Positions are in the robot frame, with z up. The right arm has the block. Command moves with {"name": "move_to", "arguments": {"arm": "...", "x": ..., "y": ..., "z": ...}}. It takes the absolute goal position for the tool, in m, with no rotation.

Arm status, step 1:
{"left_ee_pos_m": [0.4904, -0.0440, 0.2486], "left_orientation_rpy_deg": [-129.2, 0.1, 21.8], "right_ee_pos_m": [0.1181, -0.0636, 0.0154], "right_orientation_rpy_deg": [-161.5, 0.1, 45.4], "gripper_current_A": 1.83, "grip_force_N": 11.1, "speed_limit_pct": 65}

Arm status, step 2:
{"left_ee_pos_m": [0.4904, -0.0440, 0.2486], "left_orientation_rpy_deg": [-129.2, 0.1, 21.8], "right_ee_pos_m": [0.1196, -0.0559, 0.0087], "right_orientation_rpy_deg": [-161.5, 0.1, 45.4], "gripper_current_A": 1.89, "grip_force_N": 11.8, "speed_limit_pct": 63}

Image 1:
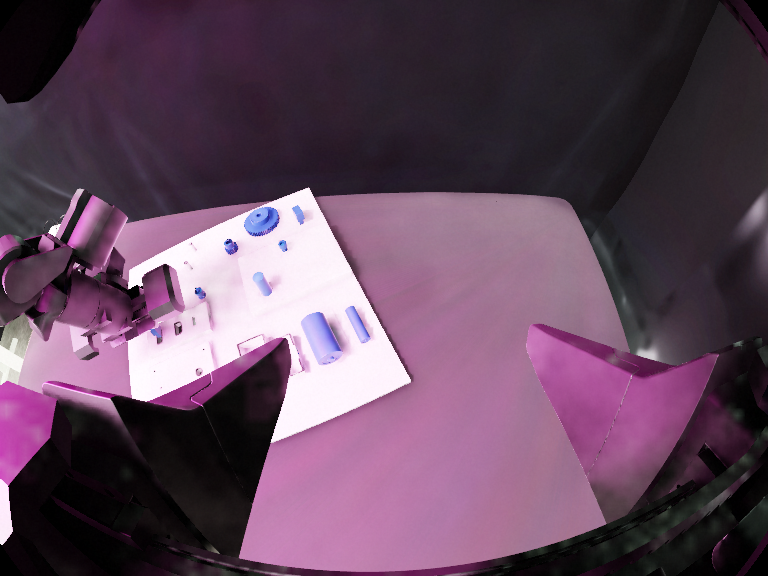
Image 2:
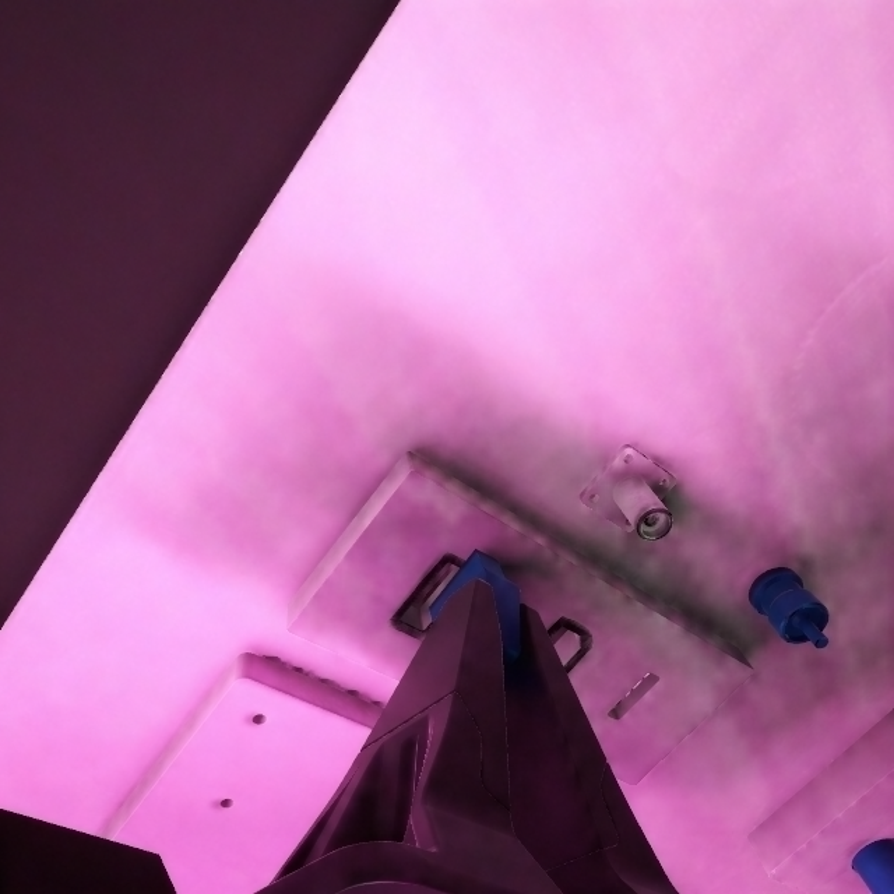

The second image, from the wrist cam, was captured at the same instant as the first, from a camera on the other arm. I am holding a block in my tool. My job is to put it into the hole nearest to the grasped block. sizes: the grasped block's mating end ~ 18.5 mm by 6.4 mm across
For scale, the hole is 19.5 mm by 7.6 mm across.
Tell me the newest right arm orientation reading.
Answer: [-161.5, 0.1, 45.4]

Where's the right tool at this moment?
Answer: [0.1196, -0.0559, 0.0087]

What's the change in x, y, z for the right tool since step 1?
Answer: [0.0015, 0.0077, -0.0067]
